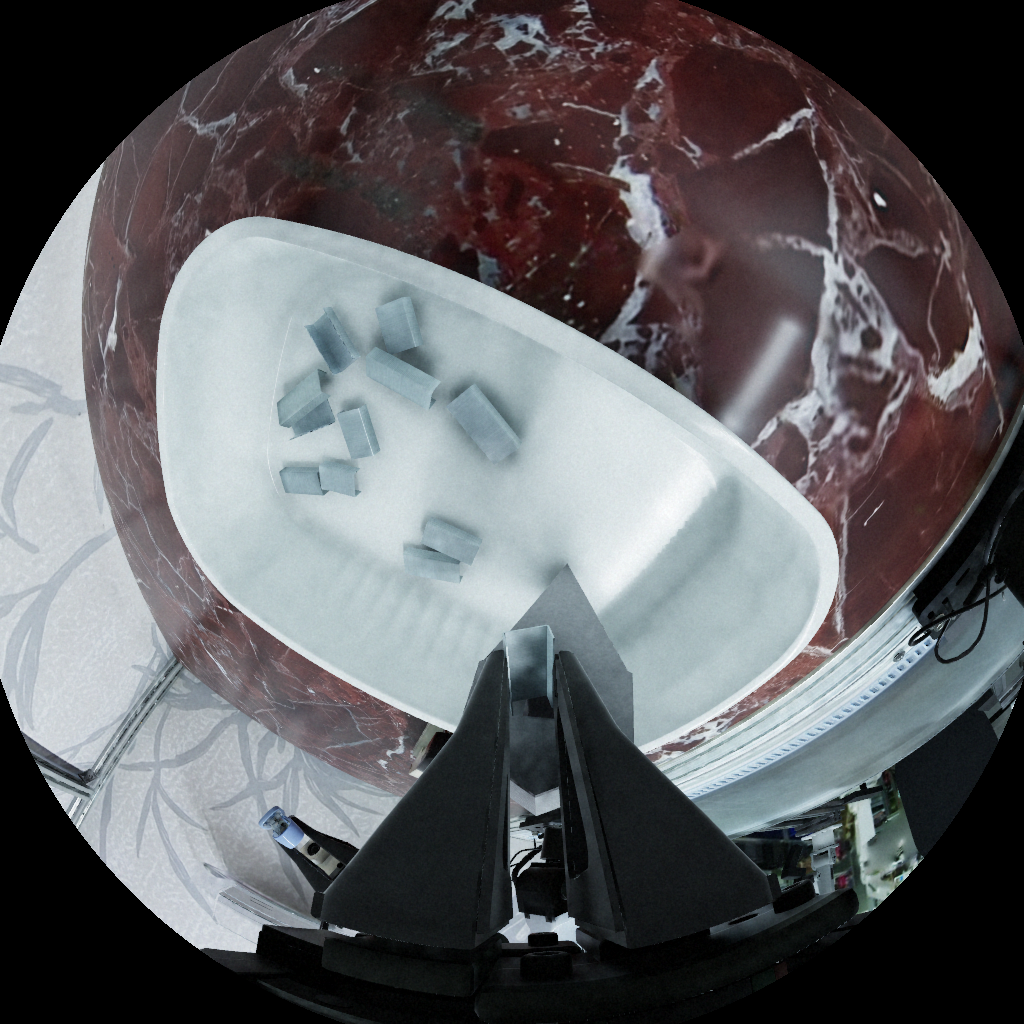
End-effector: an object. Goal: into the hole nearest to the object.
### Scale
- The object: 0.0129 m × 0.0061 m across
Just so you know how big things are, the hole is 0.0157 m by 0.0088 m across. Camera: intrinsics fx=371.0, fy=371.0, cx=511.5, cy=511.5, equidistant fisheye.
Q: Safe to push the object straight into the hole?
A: Not yet. Tilt the object's rear end 10° closer to the camera, pivoting on its leading end. Twist it 22° clockwise, as seen from its rear end. Shift the object 6.0 mm right. Then slide it straight in.
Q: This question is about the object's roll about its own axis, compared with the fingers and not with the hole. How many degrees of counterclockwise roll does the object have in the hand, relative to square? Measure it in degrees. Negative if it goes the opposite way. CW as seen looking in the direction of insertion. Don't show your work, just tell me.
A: 11
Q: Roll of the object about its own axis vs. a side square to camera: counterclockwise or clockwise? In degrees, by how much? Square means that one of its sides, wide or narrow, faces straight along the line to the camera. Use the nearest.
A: Counterclockwise, 12°
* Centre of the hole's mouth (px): [549, 706]
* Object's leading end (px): [530, 704]
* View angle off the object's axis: 39°
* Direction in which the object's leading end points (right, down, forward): [0.05, 0.93, 0.36]
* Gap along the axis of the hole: 2.1 mm
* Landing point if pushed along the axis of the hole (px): [530, 707]
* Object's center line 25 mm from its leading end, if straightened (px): [527, 658]
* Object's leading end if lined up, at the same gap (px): [549, 703]
